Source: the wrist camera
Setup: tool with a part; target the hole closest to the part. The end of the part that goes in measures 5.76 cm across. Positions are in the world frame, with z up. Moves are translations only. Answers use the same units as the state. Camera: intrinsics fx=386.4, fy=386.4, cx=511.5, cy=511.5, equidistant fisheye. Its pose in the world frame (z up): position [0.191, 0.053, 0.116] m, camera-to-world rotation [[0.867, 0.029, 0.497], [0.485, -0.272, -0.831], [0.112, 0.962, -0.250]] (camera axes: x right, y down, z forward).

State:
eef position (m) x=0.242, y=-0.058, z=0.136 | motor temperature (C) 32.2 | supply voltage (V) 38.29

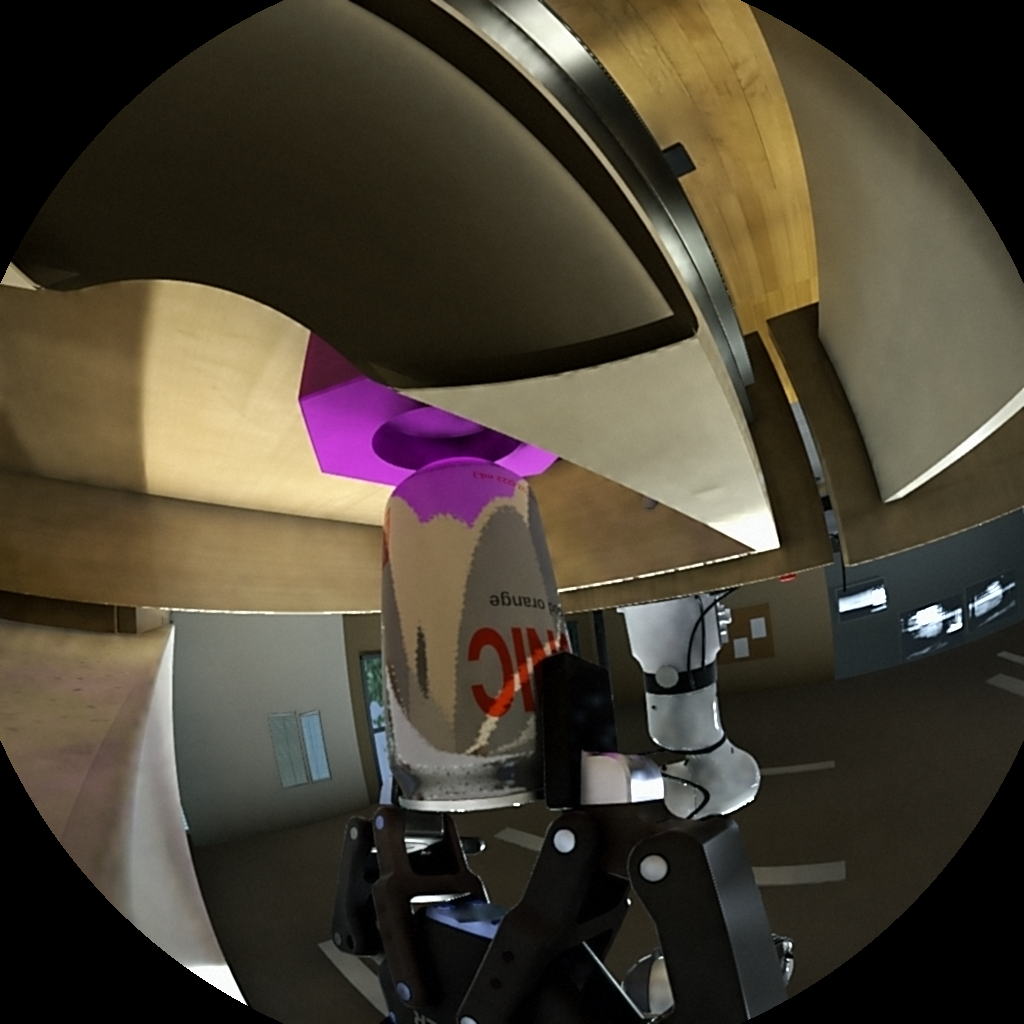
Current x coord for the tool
0.242 m
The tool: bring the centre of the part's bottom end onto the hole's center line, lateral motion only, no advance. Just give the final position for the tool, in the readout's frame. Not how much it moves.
x=0.236, y=-0.052, z=0.136
